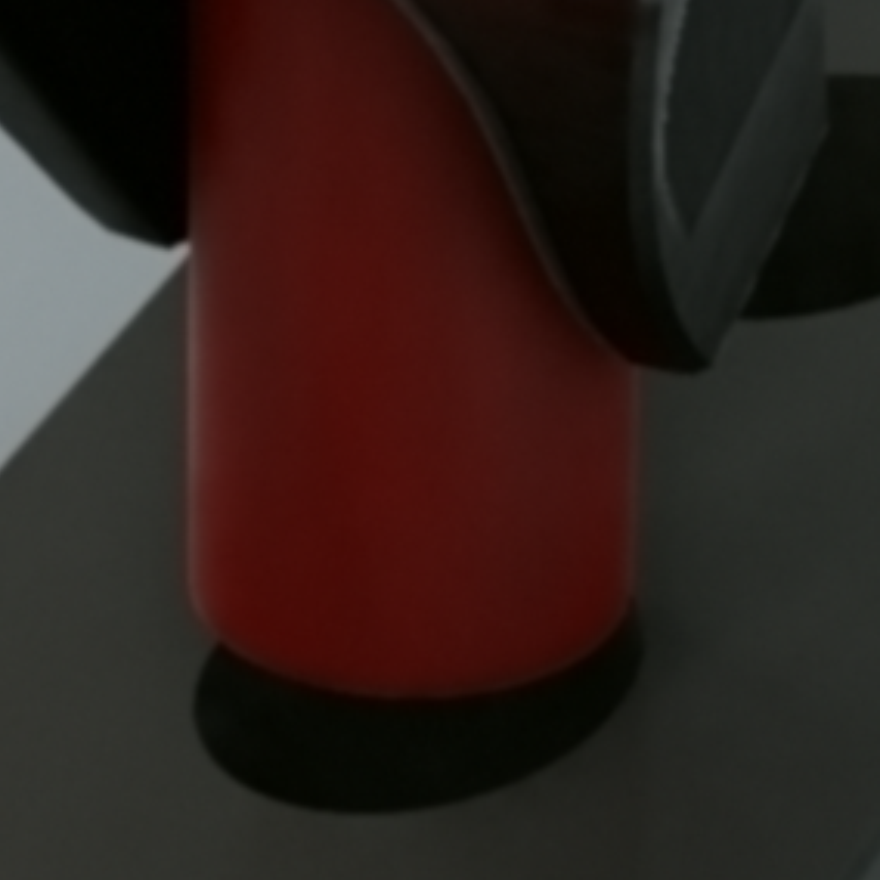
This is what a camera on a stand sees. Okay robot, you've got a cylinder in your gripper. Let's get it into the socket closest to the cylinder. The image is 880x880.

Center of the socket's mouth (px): [418, 670]
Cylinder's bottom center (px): [410, 599]
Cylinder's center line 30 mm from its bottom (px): [416, 155]
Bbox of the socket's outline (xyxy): [192, 531, 644, 814]
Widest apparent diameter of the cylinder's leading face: 442 px
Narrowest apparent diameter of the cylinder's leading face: 209 px
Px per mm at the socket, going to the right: 16.3
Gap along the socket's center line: 5.5 mm
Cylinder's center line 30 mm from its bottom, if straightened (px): [316, 196]
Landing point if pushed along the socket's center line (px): [427, 670]
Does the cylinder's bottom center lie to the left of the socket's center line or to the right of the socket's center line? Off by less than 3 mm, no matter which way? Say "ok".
ok
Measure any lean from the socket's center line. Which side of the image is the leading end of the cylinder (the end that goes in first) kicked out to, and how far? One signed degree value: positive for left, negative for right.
12°
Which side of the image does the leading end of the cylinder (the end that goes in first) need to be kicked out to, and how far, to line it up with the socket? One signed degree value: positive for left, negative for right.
-12°
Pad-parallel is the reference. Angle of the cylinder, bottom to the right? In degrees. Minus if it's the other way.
-1
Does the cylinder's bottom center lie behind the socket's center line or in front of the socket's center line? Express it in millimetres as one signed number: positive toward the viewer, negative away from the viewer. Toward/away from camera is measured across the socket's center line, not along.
0.2
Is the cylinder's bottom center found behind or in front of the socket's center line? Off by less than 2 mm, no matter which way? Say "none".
none
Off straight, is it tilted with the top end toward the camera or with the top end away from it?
Top away
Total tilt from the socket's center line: 14 deg
